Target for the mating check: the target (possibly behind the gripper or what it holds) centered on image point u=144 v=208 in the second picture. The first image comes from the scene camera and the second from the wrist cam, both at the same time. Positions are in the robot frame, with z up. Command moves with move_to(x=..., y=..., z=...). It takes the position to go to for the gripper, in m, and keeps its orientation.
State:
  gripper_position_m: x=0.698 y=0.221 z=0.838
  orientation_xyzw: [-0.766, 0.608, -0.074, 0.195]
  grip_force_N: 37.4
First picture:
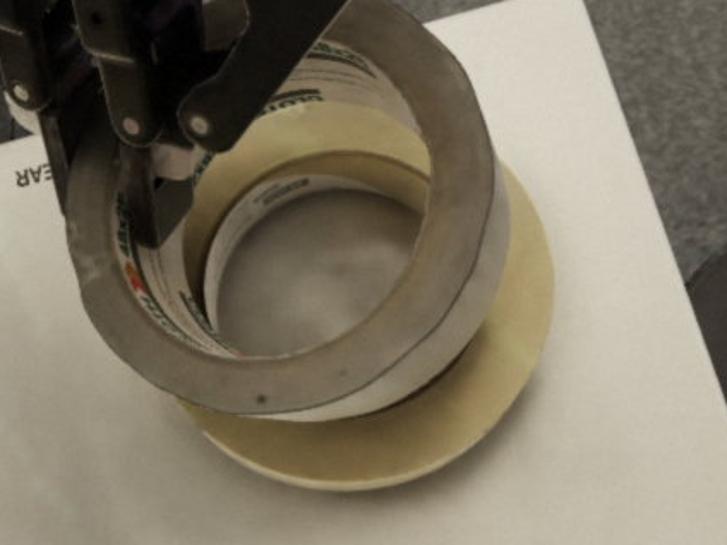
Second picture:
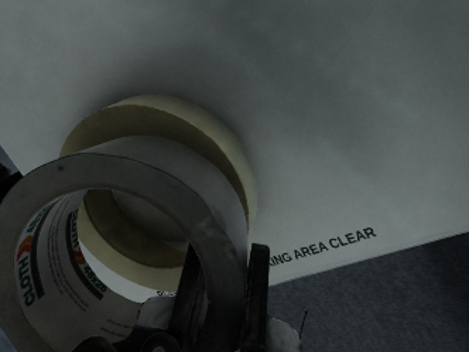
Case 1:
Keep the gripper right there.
move_to(x=0.698, y=0.221, z=0.838)

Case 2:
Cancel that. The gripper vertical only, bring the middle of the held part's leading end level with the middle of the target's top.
move_to(x=0.698, y=0.221, z=0.822)
